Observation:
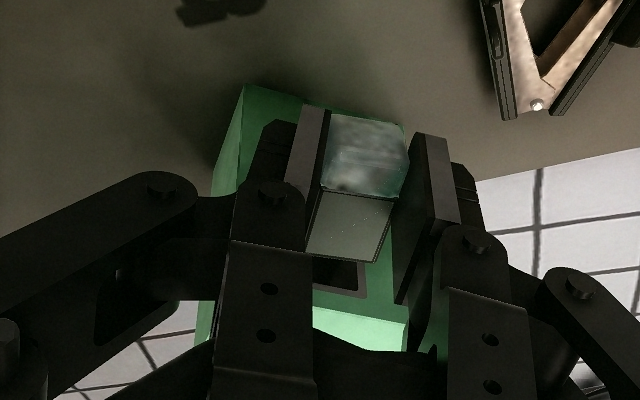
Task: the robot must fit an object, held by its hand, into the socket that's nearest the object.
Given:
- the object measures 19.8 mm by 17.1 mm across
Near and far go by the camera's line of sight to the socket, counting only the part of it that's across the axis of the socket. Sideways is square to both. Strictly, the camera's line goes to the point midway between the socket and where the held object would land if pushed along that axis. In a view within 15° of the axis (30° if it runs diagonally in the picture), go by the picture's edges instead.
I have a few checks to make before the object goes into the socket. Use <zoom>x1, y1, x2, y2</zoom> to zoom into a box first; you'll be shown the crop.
<zoom>190, 100, 440, 350</zoom>
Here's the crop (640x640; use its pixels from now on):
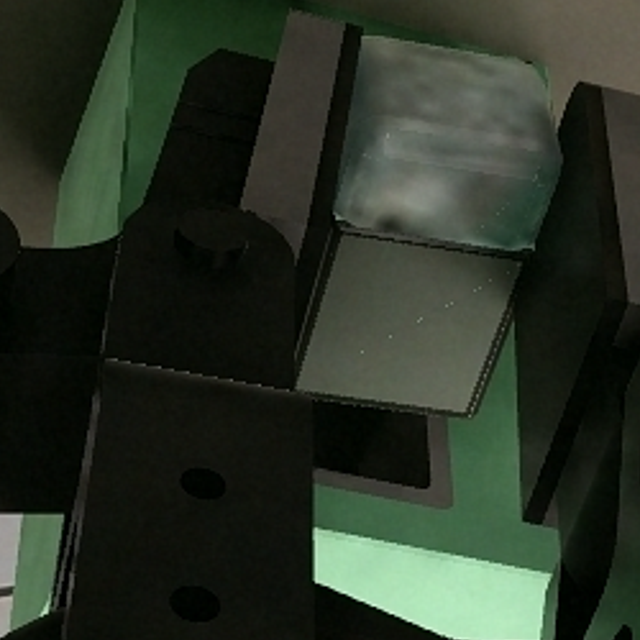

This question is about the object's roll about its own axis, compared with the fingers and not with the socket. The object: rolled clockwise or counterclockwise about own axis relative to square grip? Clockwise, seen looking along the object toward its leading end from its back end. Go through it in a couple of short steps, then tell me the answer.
Across its leading end, its midline runs from (273, 339) to (466, 366)
Square in the fingers, that would run from (274, 329) to (467, 376)
So it's rolled about 9° counterclockwise
=> Counterclockwise

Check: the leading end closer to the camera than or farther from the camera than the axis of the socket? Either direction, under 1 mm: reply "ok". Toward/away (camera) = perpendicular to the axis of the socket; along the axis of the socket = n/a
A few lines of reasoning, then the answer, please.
Leading end at (371, 353), socket at (324, 392)
Gap along the axis ≈ 6.0 mm
Pushed straight in, it lands at (350, 390)
Its miss has a component of 14.6 px farther from the camera
Scale that way ≈ 7.12 px/mm
Offset = 14.6 / 7.12 = 2.1 mm
=> Farther

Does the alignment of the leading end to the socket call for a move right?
No

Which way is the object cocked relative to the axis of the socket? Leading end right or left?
Right

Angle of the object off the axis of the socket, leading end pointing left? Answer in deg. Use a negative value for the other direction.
-9

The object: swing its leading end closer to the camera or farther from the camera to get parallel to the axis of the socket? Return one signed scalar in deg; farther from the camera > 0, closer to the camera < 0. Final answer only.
4

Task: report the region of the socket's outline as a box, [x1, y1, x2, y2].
[217, 298, 431, 491]

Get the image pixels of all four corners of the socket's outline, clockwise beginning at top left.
(221, 298), (421, 343), (431, 491), (217, 447)

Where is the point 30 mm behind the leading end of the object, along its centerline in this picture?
(452, 109)

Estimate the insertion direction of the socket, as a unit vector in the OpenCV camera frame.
[-0.34, 0.66, 0.67]

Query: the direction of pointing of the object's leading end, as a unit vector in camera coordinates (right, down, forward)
[-0.23, 0.76, 0.61]

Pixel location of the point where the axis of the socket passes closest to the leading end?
(345, 355)

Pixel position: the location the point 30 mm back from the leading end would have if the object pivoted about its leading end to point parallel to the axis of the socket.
(491, 141)

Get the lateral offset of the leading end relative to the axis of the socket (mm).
3.0 mm
